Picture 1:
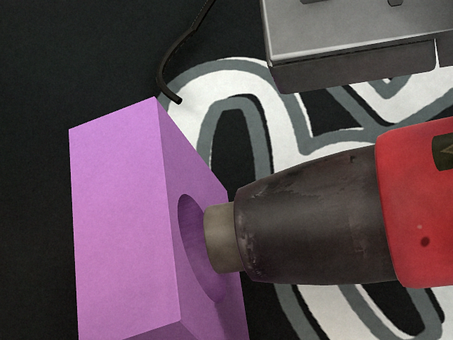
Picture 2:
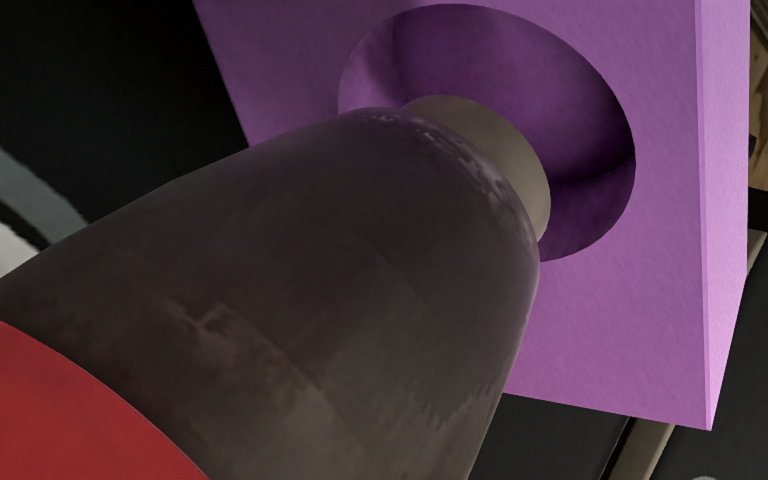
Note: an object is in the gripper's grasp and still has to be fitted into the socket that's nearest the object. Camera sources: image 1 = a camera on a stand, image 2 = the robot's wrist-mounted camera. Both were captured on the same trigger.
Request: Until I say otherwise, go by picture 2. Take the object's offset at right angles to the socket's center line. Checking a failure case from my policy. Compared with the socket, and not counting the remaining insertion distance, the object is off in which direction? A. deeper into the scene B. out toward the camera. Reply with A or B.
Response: A

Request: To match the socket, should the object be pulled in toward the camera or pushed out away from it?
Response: Pulled in

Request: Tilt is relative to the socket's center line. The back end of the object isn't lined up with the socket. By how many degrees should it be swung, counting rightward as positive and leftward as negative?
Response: +9.8°
